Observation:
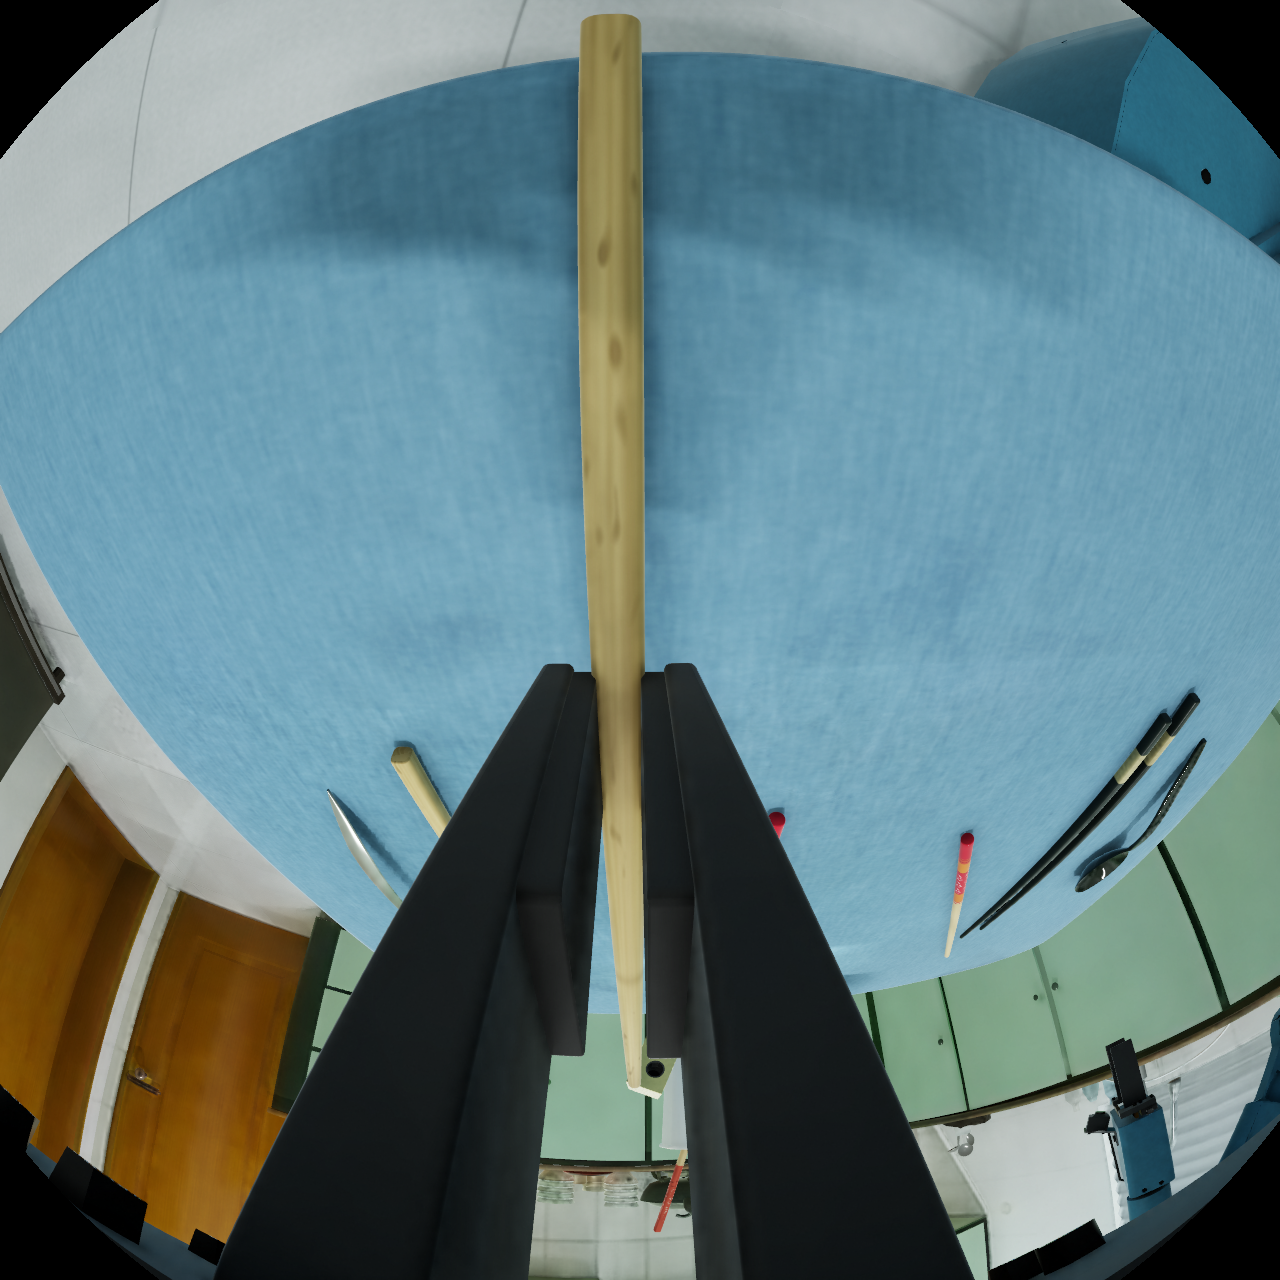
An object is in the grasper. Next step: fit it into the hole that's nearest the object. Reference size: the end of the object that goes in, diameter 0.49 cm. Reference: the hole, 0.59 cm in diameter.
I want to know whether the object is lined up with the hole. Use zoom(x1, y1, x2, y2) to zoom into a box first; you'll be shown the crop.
zoom(580, 1030, 680, 1130)
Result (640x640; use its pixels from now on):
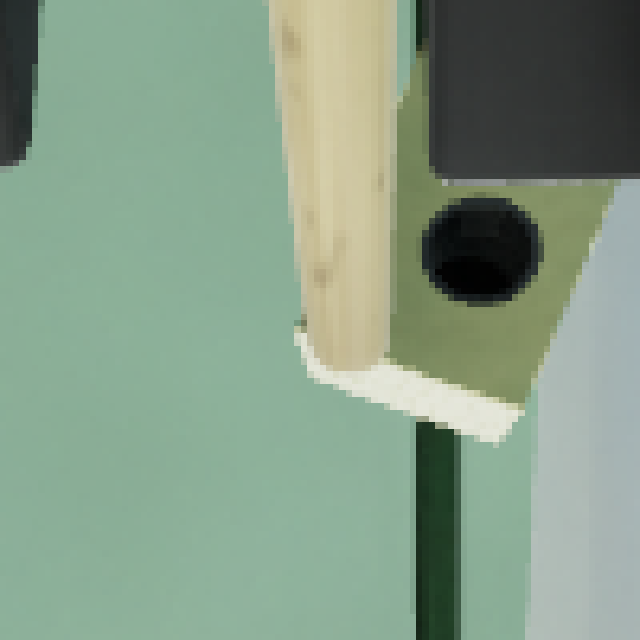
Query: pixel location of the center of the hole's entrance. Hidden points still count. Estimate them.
(481, 250)
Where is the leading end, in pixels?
(349, 343)
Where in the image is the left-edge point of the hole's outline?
(429, 251)
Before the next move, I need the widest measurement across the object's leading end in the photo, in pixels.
84 px
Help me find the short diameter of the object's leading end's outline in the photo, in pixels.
70 px
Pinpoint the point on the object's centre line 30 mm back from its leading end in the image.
(338, 127)
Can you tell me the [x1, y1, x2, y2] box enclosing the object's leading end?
[307, 308, 390, 378]
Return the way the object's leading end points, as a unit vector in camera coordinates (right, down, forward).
[0.01, 0.91, 0.42]
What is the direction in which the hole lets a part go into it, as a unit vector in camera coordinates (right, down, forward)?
[0.00, 0.76, 0.65]
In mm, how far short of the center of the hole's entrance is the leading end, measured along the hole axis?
Hard to tell from nearly end-on: probably 15 to 38 mm. A look from the side would help.
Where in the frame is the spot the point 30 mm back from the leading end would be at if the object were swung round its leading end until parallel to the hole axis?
(342, 300)
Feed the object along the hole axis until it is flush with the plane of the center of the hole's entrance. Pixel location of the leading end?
(354, 376)
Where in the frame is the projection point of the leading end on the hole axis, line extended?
(496, 196)
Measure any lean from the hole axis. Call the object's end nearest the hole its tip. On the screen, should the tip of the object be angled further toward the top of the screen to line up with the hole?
Yes
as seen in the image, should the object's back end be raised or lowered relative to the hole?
it should be lowered.
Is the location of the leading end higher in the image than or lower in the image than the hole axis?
lower
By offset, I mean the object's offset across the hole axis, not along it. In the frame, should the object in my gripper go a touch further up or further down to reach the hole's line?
up
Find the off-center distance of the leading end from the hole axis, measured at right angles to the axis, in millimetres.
10.7 mm
